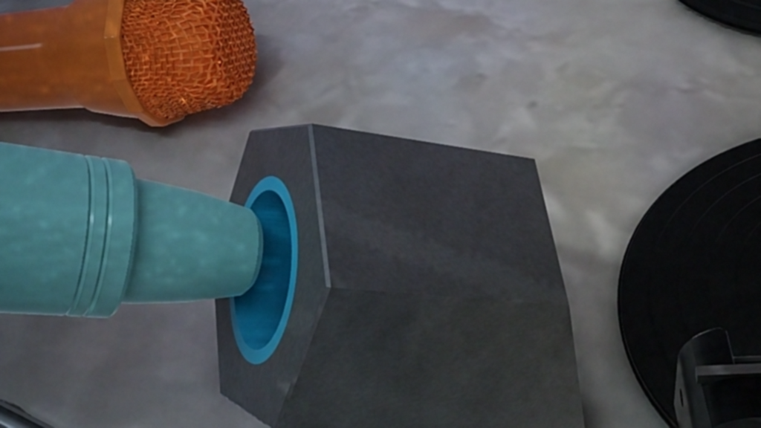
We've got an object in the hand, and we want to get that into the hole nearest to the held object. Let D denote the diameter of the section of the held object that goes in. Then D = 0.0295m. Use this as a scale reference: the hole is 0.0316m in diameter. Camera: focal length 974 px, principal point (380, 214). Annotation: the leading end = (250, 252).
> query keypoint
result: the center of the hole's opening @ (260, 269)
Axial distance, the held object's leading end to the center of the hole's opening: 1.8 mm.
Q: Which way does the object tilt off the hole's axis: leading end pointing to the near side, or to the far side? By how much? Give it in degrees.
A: 0°
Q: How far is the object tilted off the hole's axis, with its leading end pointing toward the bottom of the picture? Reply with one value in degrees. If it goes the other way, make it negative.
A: 1
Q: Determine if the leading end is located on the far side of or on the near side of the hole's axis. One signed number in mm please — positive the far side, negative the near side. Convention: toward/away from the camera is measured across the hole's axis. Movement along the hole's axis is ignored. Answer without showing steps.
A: 2.2
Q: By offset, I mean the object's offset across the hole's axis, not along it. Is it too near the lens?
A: No
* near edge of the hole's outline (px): (290, 272)
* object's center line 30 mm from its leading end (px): (96, 236)
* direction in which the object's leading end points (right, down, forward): [0.89, 0.11, 0.45]
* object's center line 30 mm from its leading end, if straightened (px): (96, 238)
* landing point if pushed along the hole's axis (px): (258, 253)
